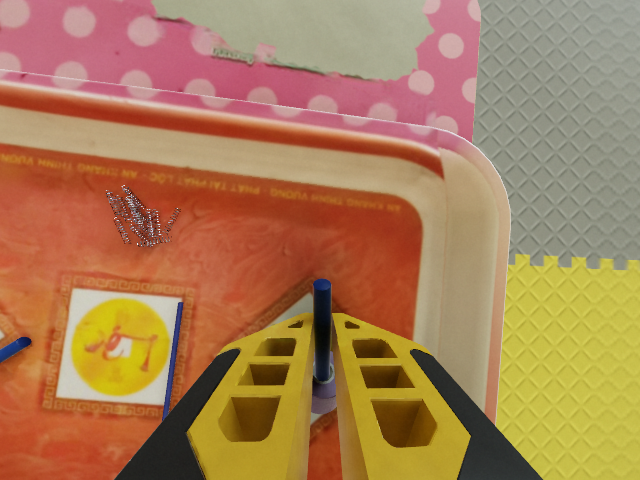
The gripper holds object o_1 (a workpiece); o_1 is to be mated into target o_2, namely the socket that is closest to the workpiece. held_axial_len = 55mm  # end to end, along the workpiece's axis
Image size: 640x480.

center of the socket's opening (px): (322, 370)
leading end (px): (322, 374)
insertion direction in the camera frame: [-0.12, 0.87, 0.48]
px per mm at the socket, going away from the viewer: 2.0
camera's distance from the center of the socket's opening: 12.5 cm
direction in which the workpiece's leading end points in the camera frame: [0.01, 0.88, 0.48]
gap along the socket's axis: 1.6 mm
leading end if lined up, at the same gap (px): (323, 368)
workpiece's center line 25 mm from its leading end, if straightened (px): (330, 339)
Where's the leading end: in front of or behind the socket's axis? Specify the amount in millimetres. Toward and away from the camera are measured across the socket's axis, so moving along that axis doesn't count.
2.5 mm in front
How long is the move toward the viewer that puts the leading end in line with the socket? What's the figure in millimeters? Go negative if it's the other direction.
-2.5
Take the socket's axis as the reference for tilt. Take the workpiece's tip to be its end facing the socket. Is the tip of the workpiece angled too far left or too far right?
Too far right
